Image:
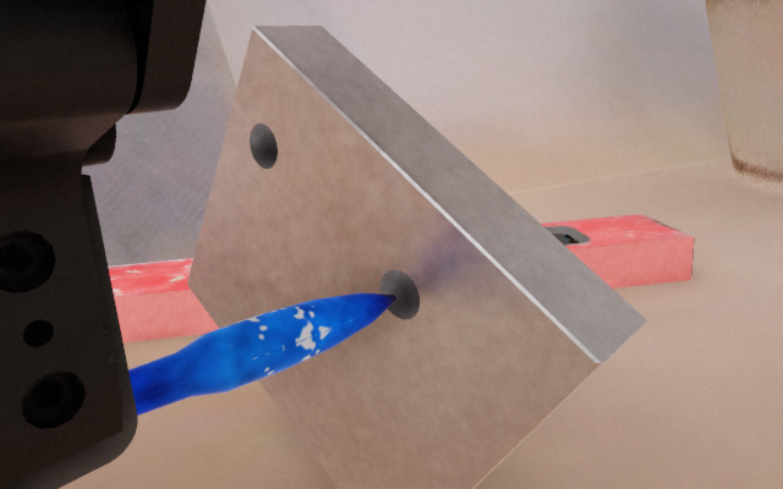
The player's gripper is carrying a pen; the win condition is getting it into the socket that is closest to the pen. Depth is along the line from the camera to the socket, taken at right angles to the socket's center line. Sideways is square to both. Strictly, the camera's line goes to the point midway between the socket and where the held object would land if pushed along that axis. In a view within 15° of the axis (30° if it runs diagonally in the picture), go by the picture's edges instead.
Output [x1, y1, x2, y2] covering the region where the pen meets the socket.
[290, 220, 460, 390]
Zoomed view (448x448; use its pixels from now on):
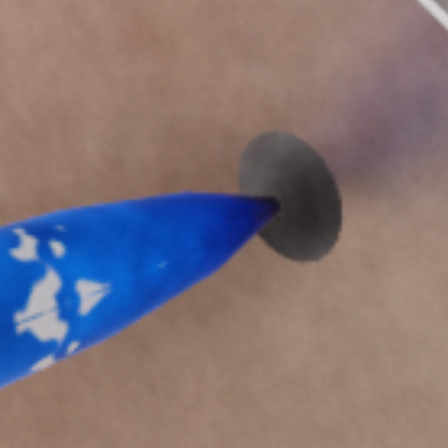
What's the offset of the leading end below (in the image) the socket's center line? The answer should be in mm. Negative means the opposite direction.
0
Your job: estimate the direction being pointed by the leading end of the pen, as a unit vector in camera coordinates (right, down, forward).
[0.67, -0.18, 0.72]
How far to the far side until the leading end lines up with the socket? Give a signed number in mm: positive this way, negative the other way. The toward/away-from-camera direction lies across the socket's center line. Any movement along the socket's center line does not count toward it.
0
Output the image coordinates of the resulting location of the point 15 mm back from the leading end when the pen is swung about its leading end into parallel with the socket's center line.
[148, 265]
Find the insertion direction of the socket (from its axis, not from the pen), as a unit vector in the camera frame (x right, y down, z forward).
[0.67, -0.26, 0.70]
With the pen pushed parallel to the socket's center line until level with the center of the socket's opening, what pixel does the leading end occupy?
[290, 197]
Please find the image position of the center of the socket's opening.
[288, 196]
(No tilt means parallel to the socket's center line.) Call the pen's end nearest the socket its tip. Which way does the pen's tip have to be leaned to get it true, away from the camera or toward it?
Toward
